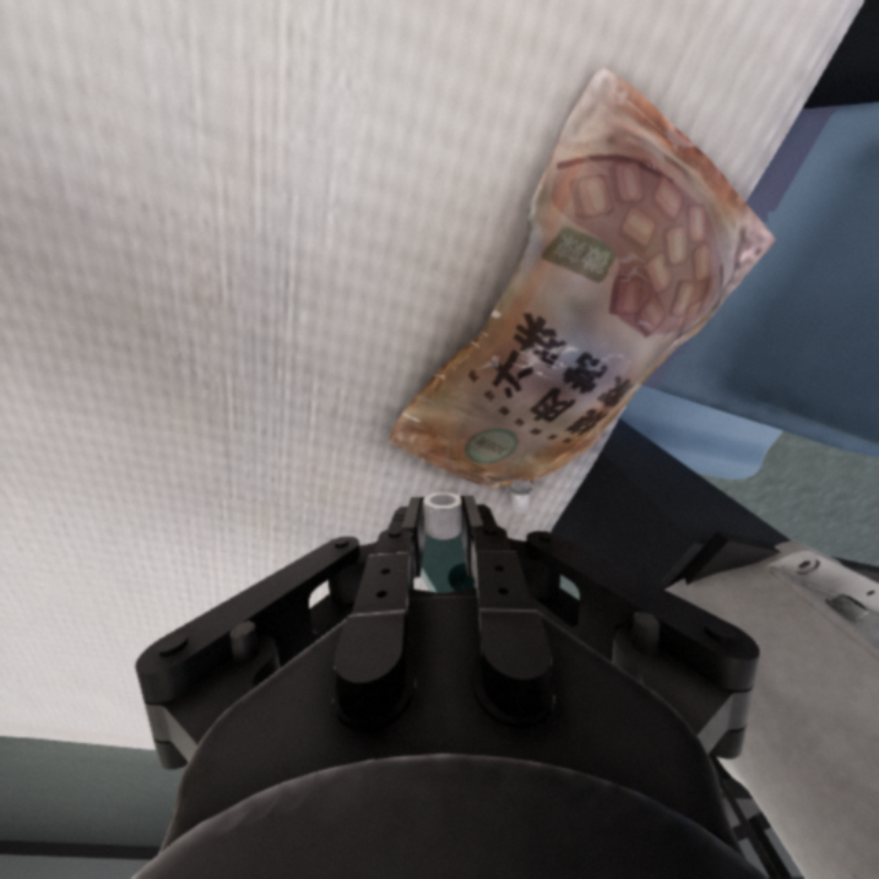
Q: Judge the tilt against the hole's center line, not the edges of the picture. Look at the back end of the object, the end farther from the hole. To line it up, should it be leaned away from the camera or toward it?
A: Toward it

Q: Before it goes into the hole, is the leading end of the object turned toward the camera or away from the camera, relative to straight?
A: toward

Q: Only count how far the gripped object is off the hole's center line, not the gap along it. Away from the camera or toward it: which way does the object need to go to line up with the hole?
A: away

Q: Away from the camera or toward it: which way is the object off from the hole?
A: toward

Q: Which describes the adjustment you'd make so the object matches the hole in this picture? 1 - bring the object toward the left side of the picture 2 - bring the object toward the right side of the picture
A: 2

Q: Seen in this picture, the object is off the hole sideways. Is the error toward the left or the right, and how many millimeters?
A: Toward the left, 8.2 mm

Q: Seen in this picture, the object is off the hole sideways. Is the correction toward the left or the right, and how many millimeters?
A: Toward the right, 8.2 mm

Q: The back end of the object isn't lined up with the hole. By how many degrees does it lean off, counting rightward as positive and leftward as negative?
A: +8°

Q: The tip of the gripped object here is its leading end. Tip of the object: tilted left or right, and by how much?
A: Left by 8°
